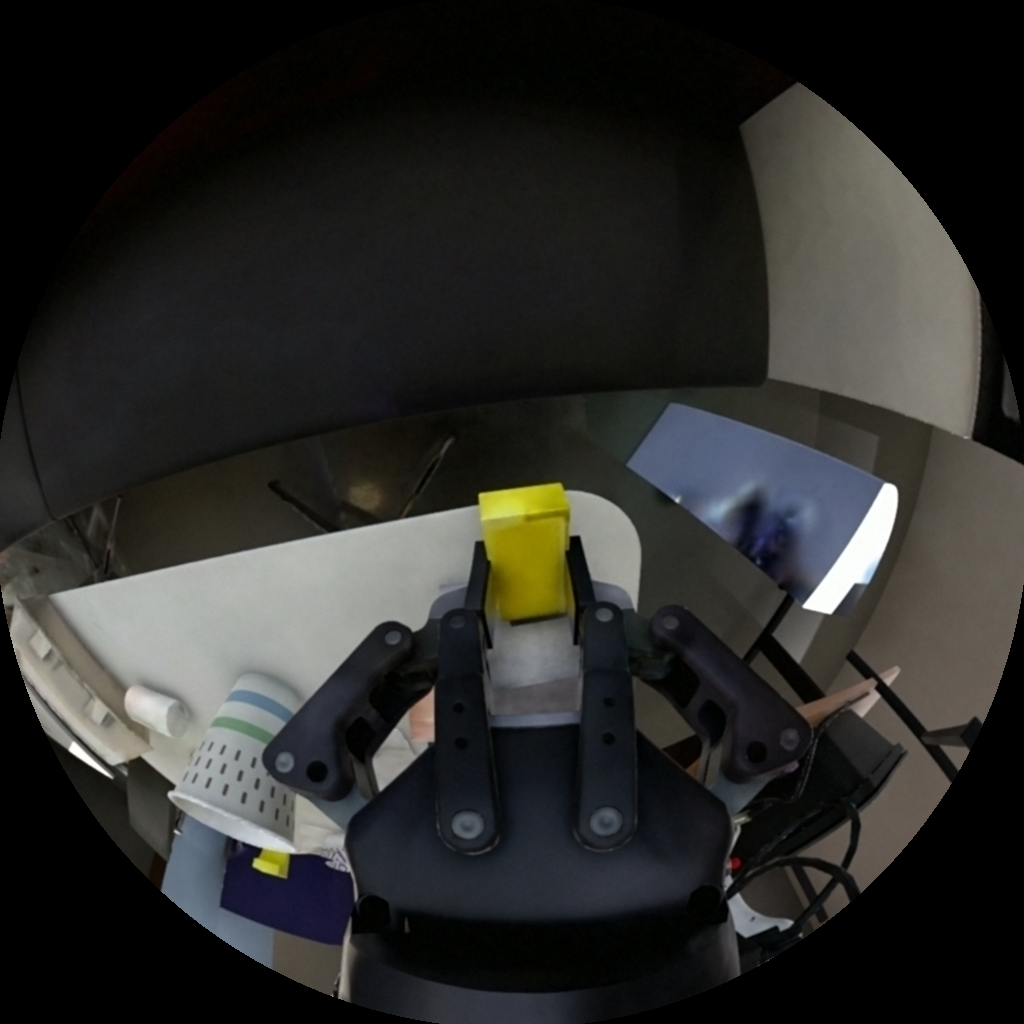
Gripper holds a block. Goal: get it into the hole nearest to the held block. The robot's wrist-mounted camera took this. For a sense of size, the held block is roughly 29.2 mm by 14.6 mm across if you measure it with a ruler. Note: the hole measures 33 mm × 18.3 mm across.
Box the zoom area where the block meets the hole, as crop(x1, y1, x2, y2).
crop(420, 440, 680, 700)
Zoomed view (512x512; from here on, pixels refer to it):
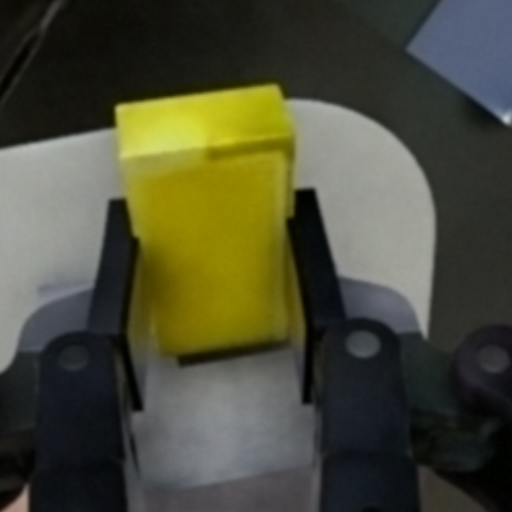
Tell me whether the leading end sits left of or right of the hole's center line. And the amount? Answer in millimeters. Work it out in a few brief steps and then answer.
Leading end at (218, 323), hole at (242, 330)
Gap along the axis ≈ 3.9 mm
Pushed straight in, it lands at (219, 336)
Its miss has a component of 23.4 px left
Scale that way ≈ 4.27 px/mm
Offset = 23.4 / 4.27 = 5.5 mm
Answer: left, 5.5 mm
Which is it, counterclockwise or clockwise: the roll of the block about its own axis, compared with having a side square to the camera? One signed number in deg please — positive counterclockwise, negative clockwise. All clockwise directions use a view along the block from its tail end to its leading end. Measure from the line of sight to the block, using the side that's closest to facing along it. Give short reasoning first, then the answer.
Across its leading end, its midline runs from (155, 332) to (280, 314)
Square to the camera, that would run from (155, 328) to (281, 318)
So it's rolled about 5° counterclockwise
Answer: 5
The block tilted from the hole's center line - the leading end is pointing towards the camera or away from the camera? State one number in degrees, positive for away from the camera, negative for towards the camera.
15
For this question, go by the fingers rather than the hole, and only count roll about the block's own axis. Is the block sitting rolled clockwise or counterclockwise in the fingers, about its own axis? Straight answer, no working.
counterclockwise
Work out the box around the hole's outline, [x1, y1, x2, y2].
[167, 295, 321, 368]
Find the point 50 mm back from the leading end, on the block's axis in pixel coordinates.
(206, 163)
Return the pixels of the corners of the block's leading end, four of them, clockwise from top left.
(152, 307), (274, 289), (287, 339), (158, 358)
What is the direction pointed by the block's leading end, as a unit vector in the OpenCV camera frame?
[0.08, 0.76, 0.64]
